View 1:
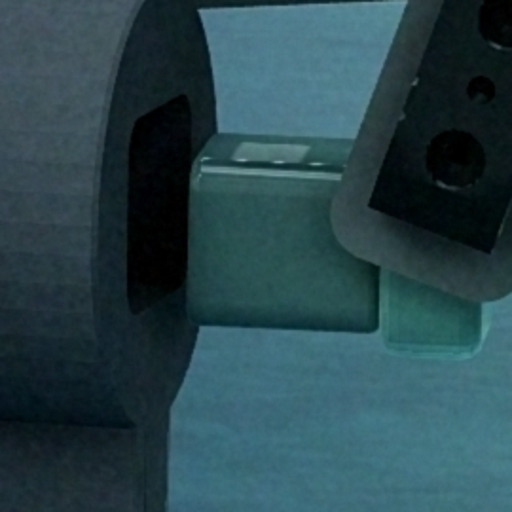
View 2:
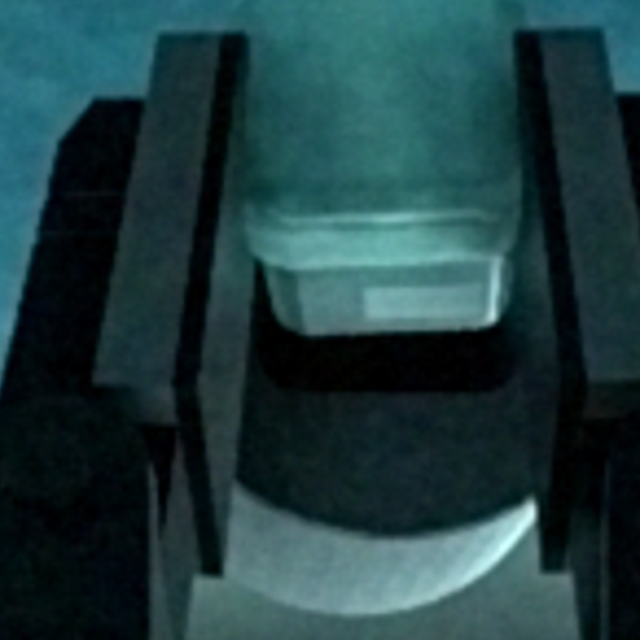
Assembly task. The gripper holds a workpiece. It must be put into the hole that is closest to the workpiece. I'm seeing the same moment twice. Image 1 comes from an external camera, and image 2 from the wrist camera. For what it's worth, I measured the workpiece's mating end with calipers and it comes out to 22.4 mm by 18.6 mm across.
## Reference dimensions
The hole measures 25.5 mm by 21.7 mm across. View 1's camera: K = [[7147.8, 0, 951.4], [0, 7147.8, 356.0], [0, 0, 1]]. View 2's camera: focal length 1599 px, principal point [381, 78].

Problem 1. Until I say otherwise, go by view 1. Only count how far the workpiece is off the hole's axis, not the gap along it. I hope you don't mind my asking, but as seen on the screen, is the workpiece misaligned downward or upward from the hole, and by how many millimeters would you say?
Downward, 2.4 mm
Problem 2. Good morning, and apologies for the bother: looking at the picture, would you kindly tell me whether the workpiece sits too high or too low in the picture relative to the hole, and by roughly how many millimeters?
Too low, by 2.4 mm
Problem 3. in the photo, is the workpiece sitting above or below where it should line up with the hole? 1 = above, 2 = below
2
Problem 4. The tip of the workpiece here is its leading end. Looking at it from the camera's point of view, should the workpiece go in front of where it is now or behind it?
front
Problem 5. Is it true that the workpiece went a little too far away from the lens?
Yes
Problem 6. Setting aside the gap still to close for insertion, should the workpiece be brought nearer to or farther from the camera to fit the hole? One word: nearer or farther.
nearer
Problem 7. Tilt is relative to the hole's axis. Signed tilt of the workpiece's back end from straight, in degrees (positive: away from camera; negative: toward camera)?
+8°
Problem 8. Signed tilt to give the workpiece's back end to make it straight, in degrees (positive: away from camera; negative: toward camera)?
-8°
